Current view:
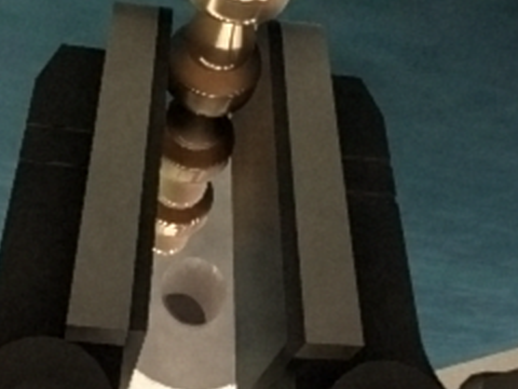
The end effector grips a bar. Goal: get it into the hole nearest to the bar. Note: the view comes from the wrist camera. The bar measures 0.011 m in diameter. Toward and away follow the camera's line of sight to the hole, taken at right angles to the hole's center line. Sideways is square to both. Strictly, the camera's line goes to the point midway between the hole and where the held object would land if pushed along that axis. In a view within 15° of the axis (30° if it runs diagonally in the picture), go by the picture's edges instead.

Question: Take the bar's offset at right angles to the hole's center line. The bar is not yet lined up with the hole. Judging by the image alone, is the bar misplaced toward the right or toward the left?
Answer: Toward the left

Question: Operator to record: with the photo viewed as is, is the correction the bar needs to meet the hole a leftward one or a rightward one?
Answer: Rightward

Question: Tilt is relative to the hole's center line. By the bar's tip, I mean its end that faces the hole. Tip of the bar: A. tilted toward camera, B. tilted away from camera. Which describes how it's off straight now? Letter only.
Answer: A

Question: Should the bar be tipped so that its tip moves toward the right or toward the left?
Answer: Its tip should move toward the left.
